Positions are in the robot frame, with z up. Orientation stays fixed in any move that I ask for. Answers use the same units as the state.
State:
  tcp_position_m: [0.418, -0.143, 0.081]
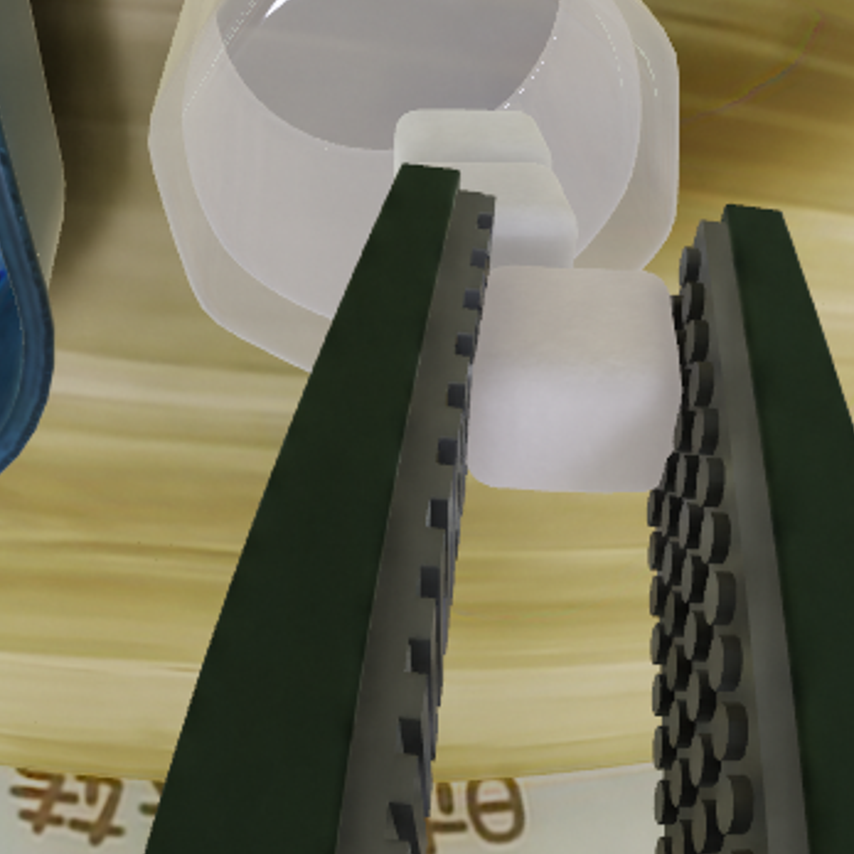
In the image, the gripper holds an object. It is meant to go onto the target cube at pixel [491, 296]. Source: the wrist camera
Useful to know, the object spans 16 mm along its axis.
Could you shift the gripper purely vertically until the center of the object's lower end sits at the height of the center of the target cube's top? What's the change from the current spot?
[0.000, 0.000, -0.005]
